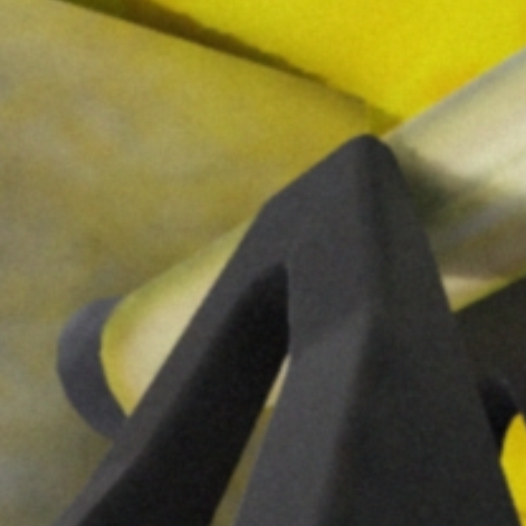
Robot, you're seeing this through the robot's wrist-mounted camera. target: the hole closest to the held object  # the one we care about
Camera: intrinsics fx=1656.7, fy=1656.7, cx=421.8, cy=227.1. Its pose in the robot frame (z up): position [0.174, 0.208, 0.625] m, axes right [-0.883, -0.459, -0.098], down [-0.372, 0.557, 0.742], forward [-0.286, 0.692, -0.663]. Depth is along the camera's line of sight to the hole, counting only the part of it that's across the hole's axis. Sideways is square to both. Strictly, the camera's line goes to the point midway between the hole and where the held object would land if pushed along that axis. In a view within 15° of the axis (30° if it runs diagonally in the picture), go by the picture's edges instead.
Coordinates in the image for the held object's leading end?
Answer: [165, 366]
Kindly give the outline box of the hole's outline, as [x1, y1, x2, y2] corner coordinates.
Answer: [56, 295, 220, 453]
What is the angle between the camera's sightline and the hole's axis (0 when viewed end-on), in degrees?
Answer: 37.9
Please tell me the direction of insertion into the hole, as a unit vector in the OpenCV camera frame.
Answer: [-0.52, 0.53, 0.67]
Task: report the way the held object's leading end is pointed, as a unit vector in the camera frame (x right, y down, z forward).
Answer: [-0.68, 0.38, 0.62]
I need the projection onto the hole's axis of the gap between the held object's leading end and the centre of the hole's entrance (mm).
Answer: 4.1
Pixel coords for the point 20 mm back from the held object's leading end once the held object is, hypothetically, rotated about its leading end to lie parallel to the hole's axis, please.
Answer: [250, 271]
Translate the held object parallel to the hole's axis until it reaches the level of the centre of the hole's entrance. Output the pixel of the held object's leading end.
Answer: [149, 384]
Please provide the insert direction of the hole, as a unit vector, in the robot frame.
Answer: [0.07, 1.00, 0.00]
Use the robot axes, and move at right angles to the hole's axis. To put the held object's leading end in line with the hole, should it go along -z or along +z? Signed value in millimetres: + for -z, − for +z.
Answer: 1.0
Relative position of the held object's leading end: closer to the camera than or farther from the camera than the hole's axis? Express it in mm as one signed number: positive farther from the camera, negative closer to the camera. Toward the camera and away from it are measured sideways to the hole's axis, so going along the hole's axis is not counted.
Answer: -0.4
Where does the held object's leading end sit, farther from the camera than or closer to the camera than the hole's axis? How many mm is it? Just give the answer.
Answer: 0.4 mm closer
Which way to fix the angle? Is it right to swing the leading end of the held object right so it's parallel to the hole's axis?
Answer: yes
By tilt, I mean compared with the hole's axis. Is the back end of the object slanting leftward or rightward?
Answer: It slants rightward.
